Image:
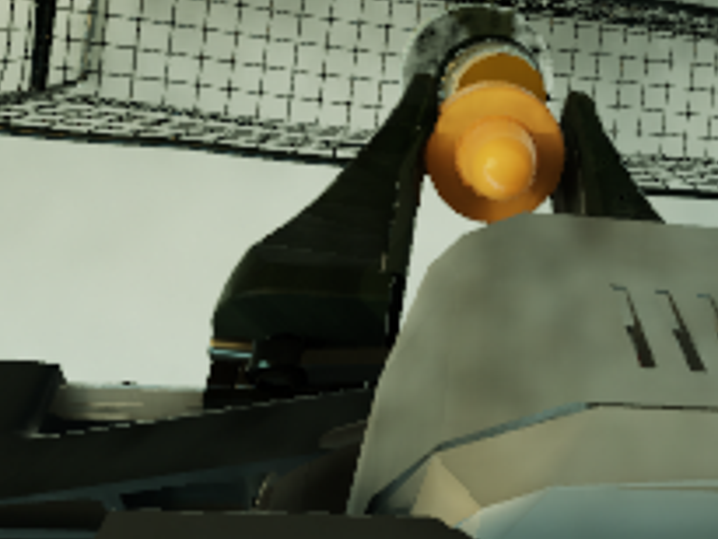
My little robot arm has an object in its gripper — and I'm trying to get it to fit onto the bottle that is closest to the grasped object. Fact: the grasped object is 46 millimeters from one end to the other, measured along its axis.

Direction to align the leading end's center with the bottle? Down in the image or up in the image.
up

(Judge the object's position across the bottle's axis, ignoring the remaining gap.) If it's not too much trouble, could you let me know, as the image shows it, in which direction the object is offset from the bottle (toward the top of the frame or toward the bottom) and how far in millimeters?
Toward the bottom of the frame, 8.5 mm
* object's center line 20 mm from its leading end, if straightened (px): [503, 162]

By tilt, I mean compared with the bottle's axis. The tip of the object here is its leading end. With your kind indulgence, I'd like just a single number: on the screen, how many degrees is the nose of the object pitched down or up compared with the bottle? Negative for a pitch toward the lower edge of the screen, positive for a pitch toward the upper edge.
-4.1°

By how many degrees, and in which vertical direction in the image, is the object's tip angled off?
4.1° down
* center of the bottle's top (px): [501, 99]
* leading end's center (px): [492, 146]
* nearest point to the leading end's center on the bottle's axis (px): [514, 110]

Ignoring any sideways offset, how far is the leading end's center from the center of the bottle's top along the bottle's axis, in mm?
Hard to tell from nearly end-on: about 16 to 38 mm. A side view would settle it.
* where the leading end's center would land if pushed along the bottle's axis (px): [482, 131]
